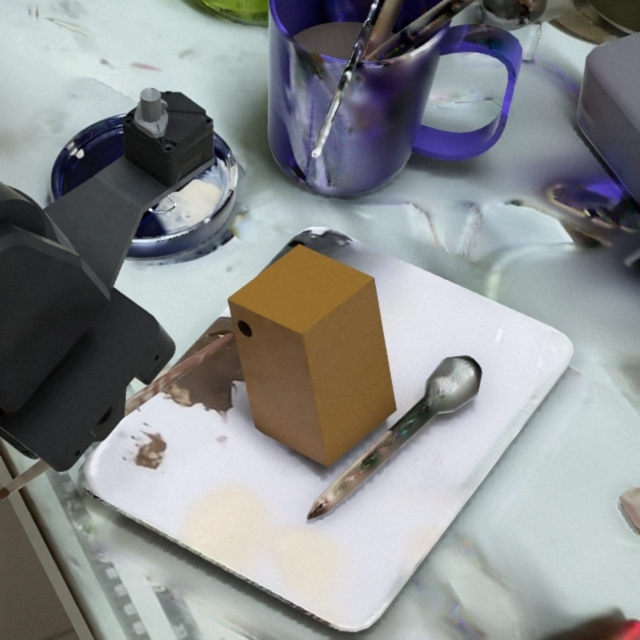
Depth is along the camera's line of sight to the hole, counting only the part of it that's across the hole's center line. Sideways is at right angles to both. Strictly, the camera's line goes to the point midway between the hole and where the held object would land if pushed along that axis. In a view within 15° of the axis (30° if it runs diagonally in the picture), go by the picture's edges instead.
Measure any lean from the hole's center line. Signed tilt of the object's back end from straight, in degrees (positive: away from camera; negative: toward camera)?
-3°

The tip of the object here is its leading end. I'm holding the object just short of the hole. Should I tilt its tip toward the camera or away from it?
Toward the camera.

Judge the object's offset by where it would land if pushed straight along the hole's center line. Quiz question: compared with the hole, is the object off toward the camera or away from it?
Away from it

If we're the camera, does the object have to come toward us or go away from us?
toward us

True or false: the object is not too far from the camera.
False

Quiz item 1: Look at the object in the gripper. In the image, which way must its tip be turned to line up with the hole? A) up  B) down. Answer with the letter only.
A
